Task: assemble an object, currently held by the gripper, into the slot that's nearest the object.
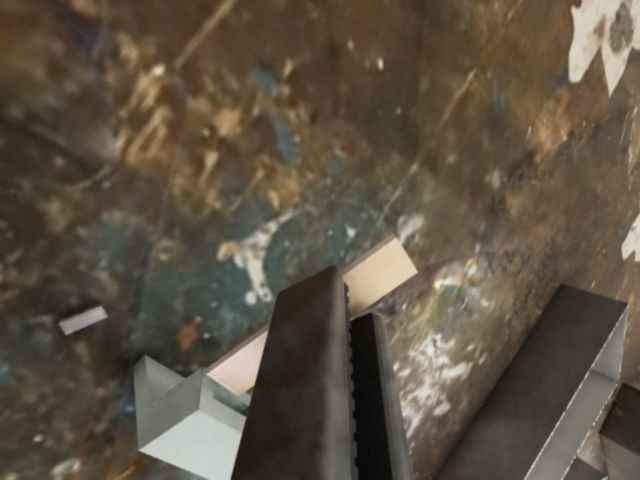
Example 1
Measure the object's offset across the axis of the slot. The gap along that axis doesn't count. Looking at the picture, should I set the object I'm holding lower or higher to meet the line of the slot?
lower
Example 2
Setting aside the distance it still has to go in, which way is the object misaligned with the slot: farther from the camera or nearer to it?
Nearer
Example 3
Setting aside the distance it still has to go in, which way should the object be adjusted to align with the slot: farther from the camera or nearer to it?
Farther
